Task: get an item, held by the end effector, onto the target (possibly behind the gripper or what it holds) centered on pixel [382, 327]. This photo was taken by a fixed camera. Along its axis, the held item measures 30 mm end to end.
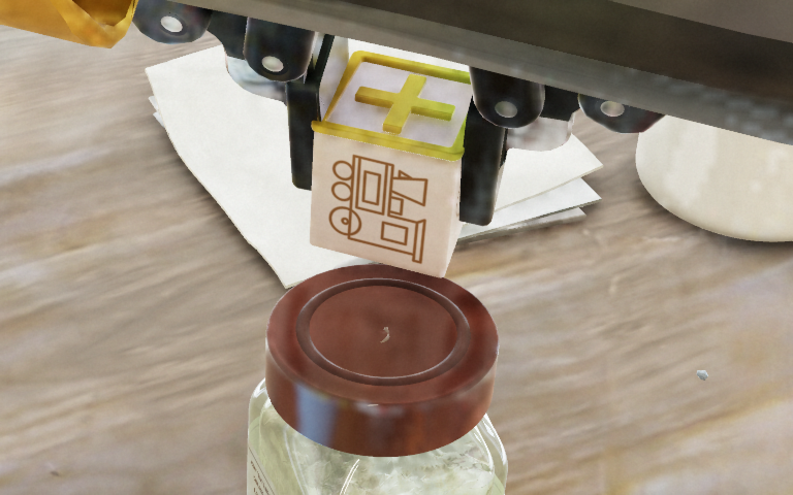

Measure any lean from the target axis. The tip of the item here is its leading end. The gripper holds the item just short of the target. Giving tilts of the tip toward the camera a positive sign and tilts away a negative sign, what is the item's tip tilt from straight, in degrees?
-5°

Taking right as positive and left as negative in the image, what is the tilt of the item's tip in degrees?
-2°

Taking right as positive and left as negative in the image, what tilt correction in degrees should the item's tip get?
2°

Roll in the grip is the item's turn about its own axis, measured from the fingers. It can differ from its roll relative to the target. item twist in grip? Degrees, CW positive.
+2°

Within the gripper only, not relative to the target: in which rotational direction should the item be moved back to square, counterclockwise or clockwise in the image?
Counterclockwise

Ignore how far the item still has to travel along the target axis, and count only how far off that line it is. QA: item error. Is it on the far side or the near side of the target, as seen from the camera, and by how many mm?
Far side, 30.3 mm
